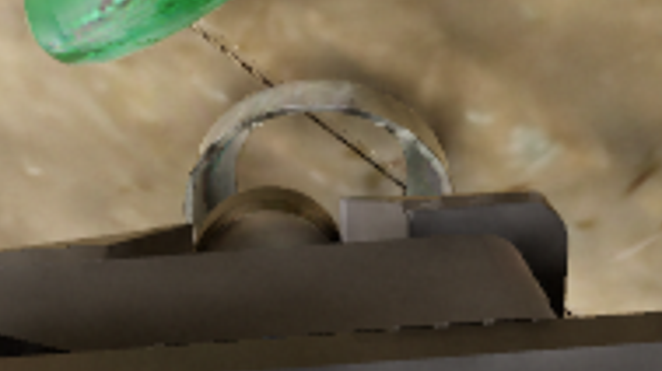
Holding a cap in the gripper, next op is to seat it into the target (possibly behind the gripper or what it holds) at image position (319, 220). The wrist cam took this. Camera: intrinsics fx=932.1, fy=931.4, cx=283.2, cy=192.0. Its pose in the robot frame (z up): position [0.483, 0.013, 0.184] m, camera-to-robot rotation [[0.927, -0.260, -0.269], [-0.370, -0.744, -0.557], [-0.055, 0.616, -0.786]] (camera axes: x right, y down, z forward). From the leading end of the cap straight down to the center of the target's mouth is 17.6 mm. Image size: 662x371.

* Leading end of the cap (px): [269, 254]
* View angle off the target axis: 40°
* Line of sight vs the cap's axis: 24°
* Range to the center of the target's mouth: 21.5 cm

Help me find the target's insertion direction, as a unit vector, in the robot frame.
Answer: [0.00, 0.00, -1.00]

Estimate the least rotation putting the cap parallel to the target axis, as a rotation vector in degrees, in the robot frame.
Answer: [14, -11, 0]

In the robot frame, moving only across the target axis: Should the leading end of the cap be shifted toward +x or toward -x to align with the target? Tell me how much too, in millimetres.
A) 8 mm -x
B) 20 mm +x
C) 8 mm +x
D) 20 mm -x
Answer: C

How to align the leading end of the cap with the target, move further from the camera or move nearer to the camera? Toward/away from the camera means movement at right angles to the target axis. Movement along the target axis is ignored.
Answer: Further

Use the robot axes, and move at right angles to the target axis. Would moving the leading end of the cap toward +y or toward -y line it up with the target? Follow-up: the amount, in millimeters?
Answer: -y, 8 mm

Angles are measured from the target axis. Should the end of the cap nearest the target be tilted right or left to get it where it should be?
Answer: right

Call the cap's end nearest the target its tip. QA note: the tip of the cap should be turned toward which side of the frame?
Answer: Right

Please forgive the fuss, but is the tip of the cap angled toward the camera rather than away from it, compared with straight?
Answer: No

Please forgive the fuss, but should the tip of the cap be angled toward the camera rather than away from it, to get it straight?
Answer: Yes
